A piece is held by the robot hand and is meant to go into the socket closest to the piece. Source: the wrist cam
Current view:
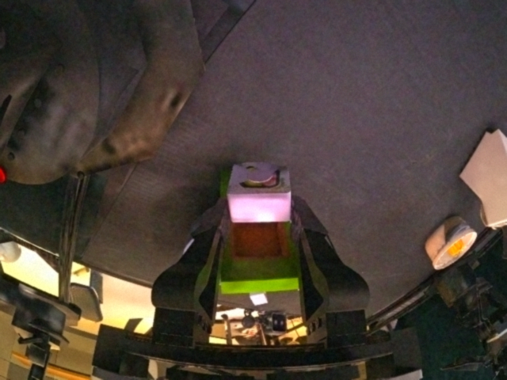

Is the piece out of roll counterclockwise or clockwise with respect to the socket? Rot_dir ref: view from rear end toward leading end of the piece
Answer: clockwise
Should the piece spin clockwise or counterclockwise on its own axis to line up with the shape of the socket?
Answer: counterclockwise
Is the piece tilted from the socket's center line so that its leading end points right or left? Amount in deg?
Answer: right, 9°
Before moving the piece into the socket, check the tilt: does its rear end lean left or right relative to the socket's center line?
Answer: left
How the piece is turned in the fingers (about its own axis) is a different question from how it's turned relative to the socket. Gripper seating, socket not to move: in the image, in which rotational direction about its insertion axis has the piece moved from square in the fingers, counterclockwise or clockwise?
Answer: Clockwise
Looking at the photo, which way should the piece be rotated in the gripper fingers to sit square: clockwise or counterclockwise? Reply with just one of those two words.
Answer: counterclockwise
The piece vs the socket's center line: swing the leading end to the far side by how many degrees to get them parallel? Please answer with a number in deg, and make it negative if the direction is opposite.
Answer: 3
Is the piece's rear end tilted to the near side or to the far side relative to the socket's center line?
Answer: far side
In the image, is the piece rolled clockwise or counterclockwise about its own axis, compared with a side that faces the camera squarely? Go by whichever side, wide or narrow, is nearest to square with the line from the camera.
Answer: clockwise
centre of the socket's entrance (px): x=258, y=235
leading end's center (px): x=261, y=203
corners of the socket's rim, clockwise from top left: x=232, y=217, x=278, y=216, x=287, y=254, x=234, y=257
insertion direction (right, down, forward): [-0.07, 0.78, 0.63]
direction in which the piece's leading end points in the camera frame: [0.07, 0.82, 0.57]
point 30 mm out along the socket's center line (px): x=262, y=206
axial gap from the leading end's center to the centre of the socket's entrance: 33.1 mm
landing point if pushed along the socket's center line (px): x=257, y=235
